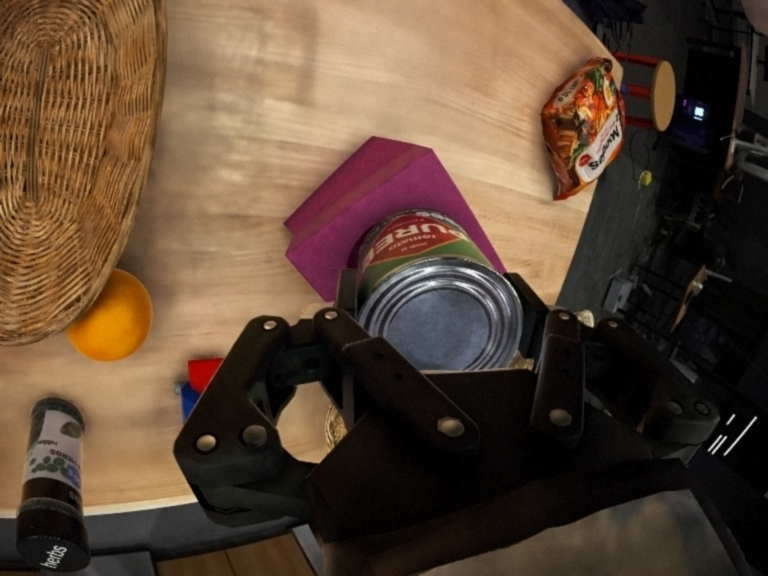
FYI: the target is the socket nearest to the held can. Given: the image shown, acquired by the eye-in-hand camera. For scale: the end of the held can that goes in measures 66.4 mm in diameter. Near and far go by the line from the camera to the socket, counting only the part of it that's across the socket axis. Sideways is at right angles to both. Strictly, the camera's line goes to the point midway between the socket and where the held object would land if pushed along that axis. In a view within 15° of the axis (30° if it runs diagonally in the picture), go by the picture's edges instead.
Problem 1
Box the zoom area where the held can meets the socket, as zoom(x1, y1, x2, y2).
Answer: zoom(290, 130, 540, 380)
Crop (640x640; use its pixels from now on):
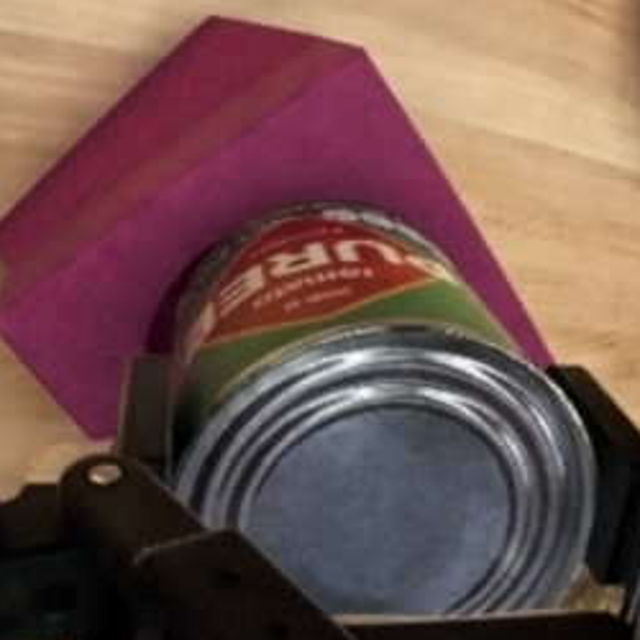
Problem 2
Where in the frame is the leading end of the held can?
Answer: (324, 348)
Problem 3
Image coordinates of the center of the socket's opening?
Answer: (301, 368)
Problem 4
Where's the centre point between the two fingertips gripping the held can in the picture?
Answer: (354, 392)
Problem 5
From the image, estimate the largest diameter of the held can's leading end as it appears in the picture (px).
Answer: 302 px
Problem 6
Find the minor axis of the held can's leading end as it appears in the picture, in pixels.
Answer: 278 px
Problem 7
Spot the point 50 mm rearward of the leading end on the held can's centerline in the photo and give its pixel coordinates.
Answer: (360, 456)
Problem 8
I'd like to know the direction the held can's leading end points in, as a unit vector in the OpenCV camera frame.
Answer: [-0.05, -0.42, 0.91]
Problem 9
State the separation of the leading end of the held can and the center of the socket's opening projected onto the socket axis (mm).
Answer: 2.7 mm
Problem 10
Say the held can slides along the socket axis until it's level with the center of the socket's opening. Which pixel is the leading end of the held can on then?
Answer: (321, 343)
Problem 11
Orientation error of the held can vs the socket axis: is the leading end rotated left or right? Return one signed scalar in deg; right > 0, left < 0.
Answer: +3
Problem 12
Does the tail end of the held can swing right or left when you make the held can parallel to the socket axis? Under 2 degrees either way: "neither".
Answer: right
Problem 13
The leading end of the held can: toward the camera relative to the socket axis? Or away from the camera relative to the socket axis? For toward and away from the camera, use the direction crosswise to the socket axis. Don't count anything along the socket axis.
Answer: toward
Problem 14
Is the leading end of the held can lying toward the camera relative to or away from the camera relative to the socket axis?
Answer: toward
